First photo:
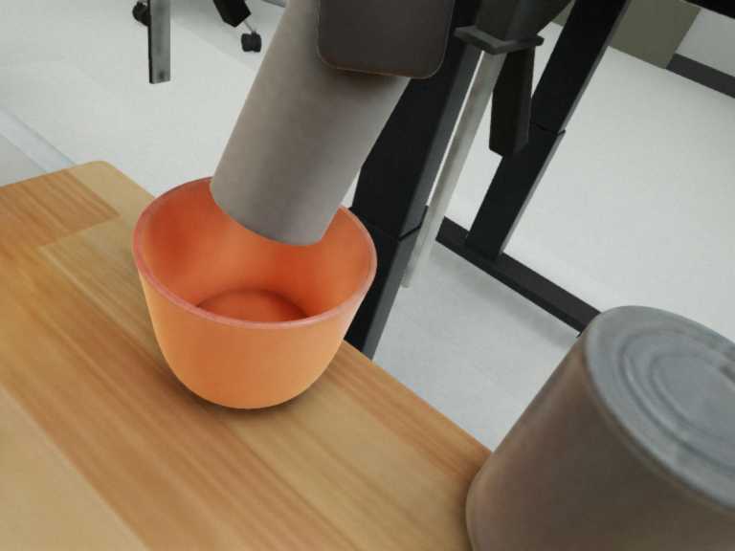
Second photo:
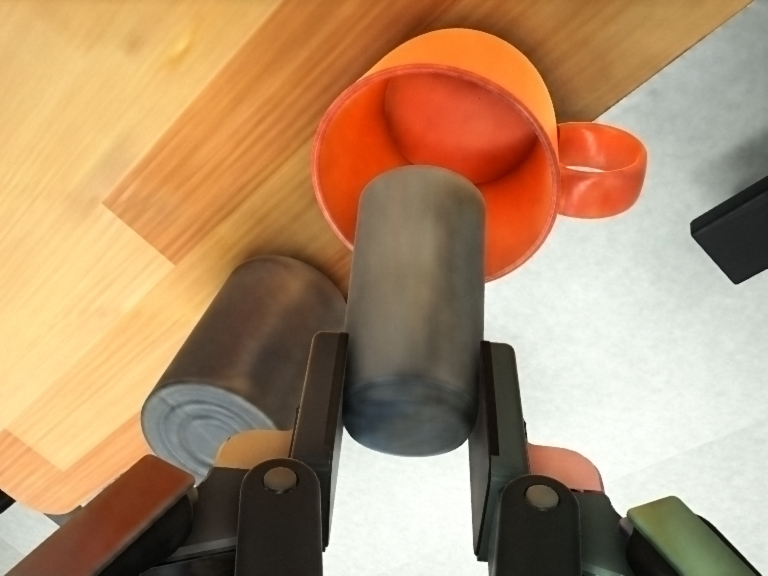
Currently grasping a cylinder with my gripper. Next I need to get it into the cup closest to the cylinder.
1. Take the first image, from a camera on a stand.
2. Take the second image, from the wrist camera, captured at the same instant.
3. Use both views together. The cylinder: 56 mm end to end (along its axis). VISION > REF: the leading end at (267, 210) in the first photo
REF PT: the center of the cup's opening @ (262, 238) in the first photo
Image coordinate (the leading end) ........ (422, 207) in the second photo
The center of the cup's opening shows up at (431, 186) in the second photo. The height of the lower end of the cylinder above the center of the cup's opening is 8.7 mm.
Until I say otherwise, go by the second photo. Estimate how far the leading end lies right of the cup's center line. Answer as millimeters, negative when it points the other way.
-0.1

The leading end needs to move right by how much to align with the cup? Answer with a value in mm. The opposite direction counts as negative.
0.1

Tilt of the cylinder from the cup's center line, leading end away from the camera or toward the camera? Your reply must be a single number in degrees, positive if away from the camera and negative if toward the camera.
-14

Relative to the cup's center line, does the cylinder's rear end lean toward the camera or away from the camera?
away

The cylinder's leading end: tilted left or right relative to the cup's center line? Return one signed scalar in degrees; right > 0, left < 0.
-14

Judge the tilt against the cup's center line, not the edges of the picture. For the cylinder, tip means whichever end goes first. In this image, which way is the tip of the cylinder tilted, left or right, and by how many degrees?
Left, 14 degrees

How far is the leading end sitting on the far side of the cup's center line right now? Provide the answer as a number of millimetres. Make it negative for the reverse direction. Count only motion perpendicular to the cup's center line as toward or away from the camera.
0.6

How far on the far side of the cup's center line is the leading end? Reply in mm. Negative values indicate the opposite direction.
0.6

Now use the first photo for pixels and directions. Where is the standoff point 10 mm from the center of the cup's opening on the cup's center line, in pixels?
(266, 205)

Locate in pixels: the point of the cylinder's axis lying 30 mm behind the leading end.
(325, 93)

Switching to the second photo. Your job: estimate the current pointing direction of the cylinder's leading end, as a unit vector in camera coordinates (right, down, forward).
[0.08, -0.81, 0.59]

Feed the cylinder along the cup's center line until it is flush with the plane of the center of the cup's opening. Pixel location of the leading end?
(430, 188)

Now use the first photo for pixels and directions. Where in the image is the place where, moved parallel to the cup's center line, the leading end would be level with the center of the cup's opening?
(264, 239)

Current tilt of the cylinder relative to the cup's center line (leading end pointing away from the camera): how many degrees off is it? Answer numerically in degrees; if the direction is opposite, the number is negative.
-10

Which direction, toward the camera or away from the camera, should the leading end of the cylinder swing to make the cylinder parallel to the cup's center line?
away
